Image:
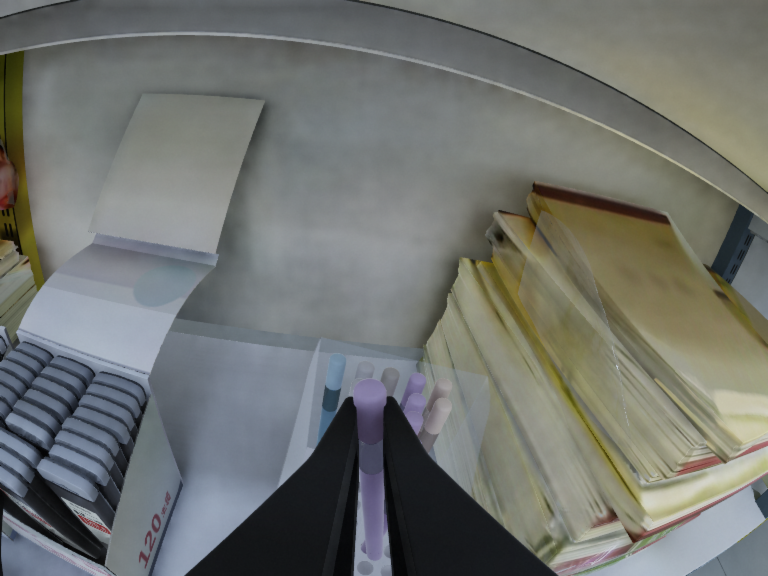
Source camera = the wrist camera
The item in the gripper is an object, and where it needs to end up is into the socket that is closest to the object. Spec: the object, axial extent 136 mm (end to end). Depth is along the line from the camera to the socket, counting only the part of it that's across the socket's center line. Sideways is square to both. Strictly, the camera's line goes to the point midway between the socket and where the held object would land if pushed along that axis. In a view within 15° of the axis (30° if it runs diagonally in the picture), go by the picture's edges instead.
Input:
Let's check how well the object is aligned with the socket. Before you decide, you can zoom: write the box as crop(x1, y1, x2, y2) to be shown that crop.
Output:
crop(340, 476, 440, 576)
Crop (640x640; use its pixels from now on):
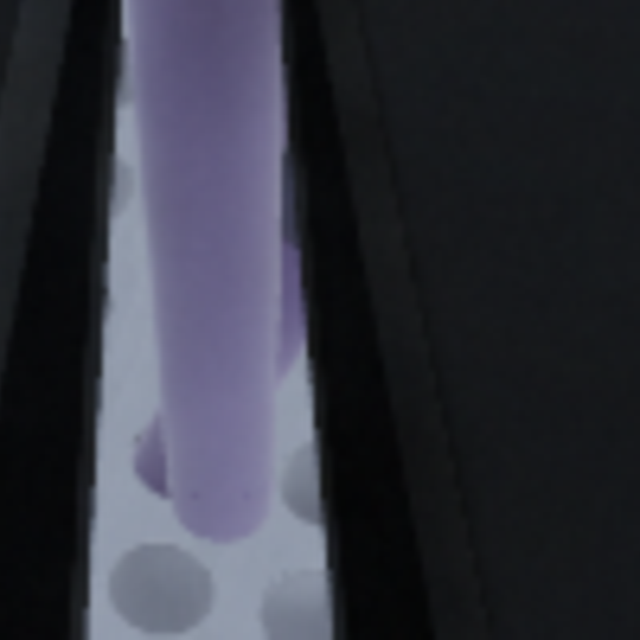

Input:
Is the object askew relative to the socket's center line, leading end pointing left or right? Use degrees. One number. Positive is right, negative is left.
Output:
9.5

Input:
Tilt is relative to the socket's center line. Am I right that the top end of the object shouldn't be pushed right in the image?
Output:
No

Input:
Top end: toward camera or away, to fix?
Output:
away

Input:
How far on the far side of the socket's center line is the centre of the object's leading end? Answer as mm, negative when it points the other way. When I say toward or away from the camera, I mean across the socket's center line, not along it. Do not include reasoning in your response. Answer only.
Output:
3.4

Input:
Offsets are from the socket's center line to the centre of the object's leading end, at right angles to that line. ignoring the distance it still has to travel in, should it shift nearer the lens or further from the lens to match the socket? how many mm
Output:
nearer the lens, 3.4 mm
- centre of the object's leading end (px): (222, 502)
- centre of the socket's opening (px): (162, 587)
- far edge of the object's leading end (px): (246, 462)
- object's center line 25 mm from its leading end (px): (218, 405)
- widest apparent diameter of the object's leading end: 103 px
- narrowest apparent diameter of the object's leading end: 89 px
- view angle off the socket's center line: 19.6 degrees
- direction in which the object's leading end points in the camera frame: [-0.01, 0.85, 0.53]
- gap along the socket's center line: 18.0 mm
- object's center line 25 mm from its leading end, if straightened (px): (285, 401)
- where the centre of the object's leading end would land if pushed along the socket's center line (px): (183, 562)
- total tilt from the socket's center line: 11.5 degrees
